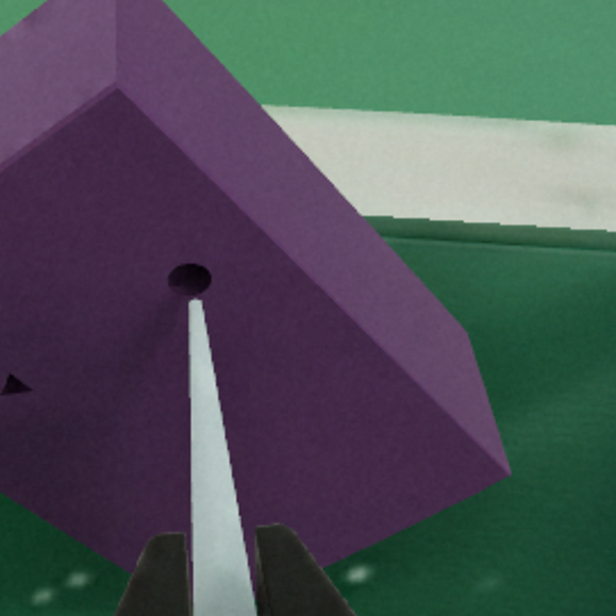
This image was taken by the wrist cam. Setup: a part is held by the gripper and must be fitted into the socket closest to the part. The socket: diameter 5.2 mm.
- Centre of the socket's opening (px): (189, 280)
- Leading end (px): (195, 303)
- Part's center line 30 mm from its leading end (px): (217, 533)
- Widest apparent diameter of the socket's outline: 44 px
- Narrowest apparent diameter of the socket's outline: 32 px
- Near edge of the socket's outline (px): (187, 263)
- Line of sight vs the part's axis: 51°
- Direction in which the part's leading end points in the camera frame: [-0.07, -0.71, 0.70]
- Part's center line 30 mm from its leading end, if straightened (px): (215, 515)
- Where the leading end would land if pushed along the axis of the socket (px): (193, 282)

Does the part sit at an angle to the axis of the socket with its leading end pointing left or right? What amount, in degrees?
0°

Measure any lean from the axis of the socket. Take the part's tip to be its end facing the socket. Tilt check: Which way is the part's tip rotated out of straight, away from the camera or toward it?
The tip is rotated 7° toward the camera.

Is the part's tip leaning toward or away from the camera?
It's leaning toward the camera.

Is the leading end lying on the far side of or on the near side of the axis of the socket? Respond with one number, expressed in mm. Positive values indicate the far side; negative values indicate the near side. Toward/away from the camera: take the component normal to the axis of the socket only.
0.5

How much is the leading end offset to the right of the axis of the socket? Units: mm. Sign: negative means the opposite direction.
0.4
